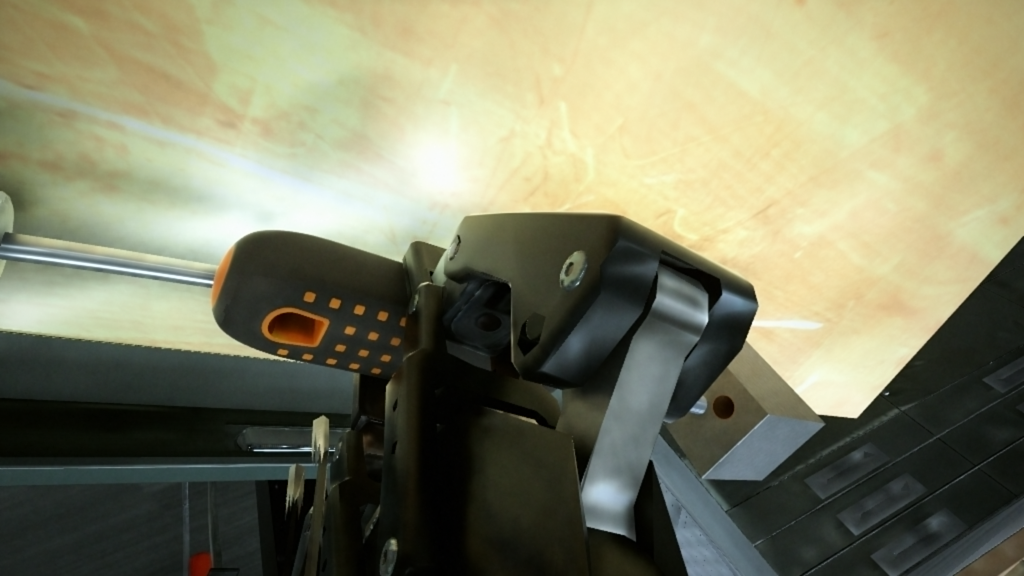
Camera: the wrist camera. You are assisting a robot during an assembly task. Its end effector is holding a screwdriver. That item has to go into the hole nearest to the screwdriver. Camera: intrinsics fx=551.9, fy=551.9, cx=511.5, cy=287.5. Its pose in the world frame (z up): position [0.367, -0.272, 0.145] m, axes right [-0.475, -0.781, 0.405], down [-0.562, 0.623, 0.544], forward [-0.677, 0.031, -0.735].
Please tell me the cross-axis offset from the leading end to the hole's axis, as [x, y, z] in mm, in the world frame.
[-0.3, 0.6, -2.0]

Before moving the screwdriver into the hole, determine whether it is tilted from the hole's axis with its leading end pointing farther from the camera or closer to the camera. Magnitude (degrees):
closer, 6.1°

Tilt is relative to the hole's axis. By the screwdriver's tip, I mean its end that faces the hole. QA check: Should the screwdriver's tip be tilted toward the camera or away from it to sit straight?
The tip should be tilted 6.1° away from the camera.

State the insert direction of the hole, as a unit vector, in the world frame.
[-0.89, -0.45, 0.00]

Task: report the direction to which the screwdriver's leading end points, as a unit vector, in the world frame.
[-0.88, -0.45, 0.13]

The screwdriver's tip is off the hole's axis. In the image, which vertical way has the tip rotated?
Down

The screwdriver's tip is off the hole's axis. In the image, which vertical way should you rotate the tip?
Up

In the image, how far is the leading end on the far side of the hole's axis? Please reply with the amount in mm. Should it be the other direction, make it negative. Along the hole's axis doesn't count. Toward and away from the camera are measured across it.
-2.0

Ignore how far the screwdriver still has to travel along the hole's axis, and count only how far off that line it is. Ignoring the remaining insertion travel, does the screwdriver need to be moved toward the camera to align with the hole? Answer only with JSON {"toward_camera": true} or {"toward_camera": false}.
{"toward_camera": false}

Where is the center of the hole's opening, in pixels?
x=723, y=407

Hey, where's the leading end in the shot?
x=699, y=404

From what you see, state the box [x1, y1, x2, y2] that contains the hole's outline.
[712, 395, 734, 418]

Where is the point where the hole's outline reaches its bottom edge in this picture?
x=722, y=419

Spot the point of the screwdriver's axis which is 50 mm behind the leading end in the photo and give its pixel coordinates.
x=609, y=380

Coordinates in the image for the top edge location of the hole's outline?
x=724, y=395

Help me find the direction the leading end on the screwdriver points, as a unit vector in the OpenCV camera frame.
[0.82, 0.28, 0.49]

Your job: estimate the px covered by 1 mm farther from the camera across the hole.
2.1

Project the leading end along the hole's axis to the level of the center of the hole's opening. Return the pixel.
x=727, y=409
